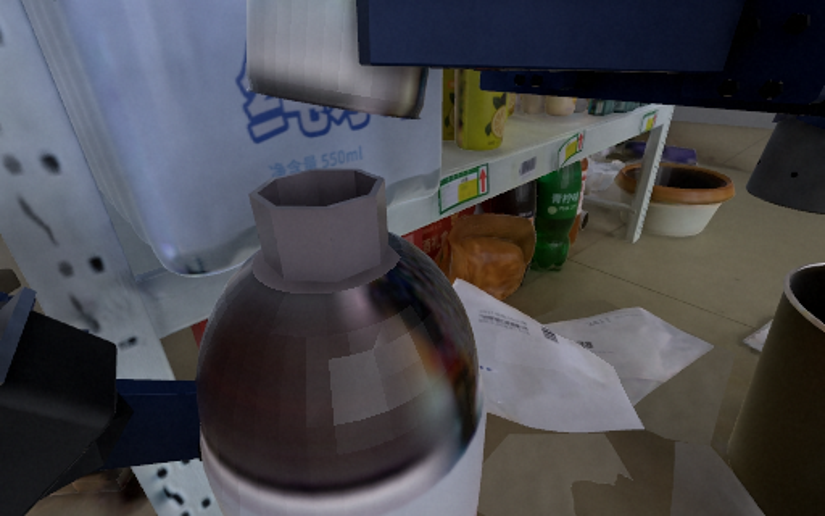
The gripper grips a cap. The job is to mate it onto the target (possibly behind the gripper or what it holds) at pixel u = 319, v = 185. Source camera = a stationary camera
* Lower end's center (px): (338, 104)
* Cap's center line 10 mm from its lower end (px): (343, 45)
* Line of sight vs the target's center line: 73°
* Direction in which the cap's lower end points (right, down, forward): [-0.16, 0.91, 0.37]
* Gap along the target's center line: 14.7 mm
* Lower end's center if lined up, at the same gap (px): (307, 107)
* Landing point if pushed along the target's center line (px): (346, 180)
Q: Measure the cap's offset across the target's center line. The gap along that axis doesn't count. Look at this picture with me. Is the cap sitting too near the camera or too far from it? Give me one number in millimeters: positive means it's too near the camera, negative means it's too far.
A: -2.0 mm
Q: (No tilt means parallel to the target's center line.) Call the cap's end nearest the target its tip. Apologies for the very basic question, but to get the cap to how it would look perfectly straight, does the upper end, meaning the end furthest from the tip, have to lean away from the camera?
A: No
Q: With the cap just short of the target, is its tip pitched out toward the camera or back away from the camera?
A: Out toward the camera
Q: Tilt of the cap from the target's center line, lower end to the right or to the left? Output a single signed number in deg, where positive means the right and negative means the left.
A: -12
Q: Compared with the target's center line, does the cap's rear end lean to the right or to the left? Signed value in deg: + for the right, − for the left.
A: 12
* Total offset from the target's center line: 5.9 mm
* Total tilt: 12°
